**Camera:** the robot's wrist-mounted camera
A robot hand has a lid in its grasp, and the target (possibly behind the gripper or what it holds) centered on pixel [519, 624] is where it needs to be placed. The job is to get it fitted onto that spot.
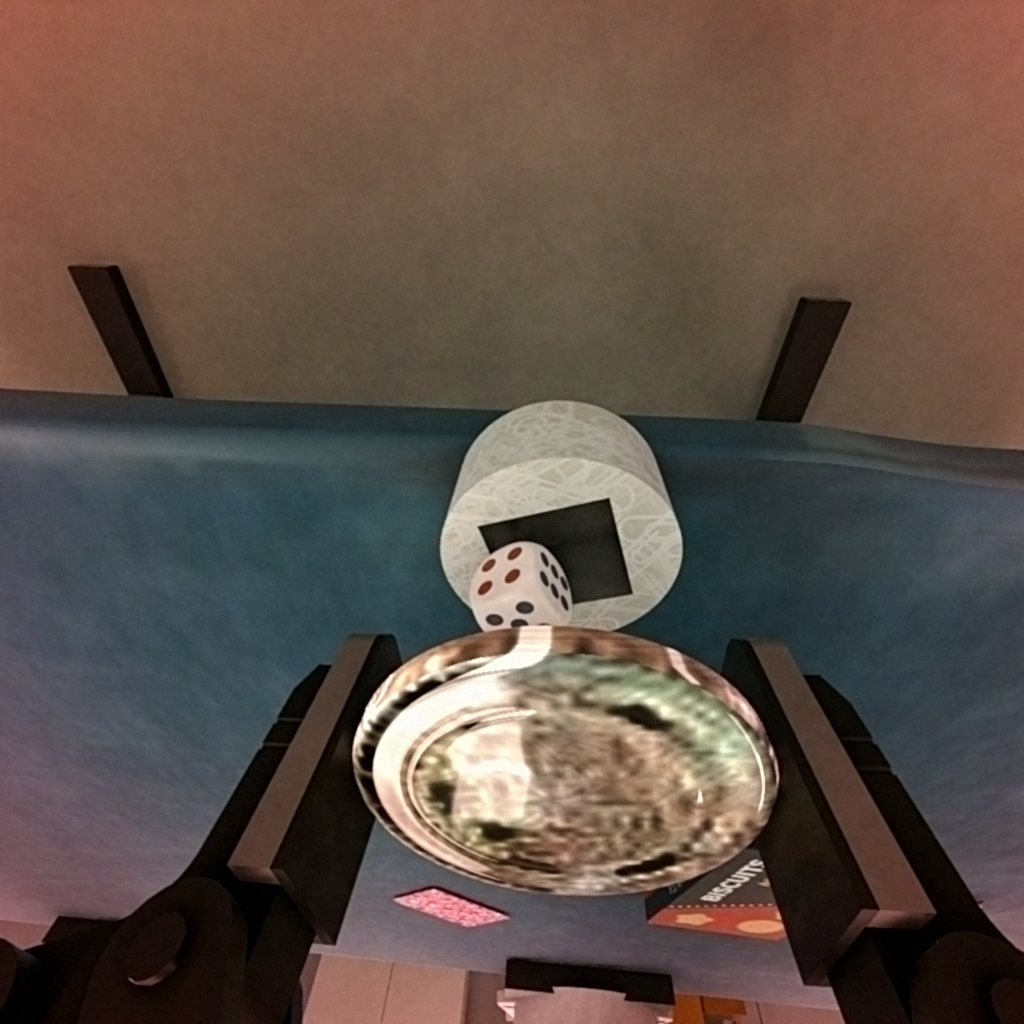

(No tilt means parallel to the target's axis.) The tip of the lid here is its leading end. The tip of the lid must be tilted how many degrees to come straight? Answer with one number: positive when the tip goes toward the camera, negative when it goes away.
+6°
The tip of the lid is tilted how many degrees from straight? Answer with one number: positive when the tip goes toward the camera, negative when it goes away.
-6°
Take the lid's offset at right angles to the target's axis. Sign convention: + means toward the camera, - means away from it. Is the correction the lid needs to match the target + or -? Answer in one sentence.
The correction is -.
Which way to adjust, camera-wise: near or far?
Far.
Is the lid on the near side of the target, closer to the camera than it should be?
Yes
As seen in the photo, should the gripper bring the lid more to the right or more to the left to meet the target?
It should bring it more to the left.
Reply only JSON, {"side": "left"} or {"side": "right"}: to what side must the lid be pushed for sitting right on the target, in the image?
{"side": "left"}
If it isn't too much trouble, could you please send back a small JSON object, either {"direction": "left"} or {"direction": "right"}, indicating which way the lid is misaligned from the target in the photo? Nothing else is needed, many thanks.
{"direction": "right"}
